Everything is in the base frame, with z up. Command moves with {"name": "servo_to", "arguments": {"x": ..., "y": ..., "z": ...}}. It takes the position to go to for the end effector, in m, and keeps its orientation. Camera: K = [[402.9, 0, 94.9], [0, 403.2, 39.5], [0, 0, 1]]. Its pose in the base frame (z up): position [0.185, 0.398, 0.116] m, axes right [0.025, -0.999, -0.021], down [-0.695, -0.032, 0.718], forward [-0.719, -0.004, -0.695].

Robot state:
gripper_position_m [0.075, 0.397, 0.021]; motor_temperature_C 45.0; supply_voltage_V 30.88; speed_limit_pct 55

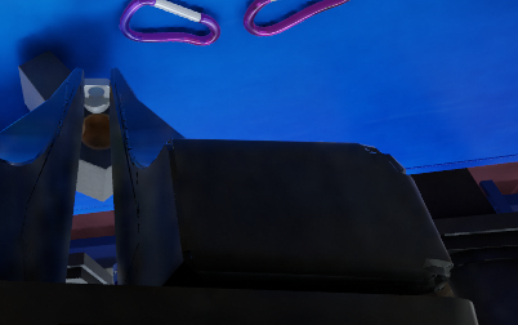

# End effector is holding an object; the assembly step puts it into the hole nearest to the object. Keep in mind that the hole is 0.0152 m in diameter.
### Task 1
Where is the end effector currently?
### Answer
[0.075, 0.397, 0.021]
